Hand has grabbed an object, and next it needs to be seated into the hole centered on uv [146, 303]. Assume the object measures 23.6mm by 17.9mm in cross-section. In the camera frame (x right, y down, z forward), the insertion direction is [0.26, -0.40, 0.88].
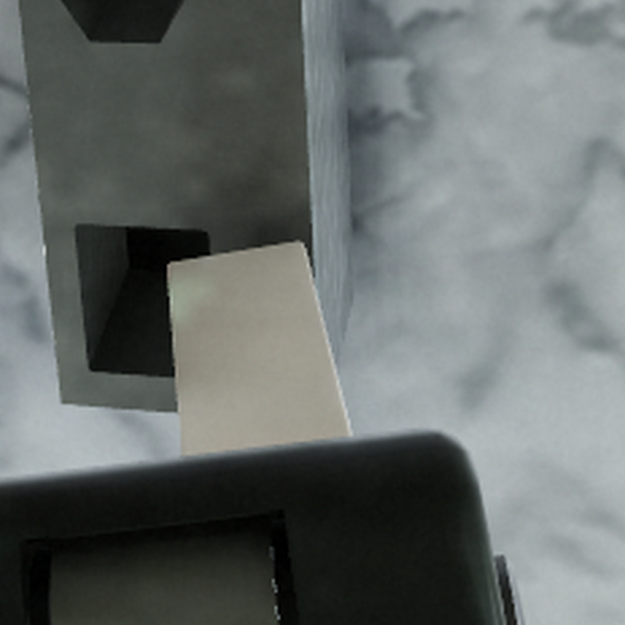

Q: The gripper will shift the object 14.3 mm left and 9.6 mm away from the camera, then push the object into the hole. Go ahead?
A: No. Swing the object's rear end 9 deg left and 15 deg away from the camera, pivoting on its leading end. Turn it 7 deg clockwise, as seen from its rear end. Then make that move, and slide it straight in.
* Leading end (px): (249, 334)
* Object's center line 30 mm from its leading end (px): (265, 433)
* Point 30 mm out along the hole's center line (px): (98, 434)
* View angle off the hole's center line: 36 deg
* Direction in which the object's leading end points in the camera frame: [0.04, -0.21, 0.98]
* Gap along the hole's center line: 12.3 mm
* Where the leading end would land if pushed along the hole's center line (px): (264, 282)
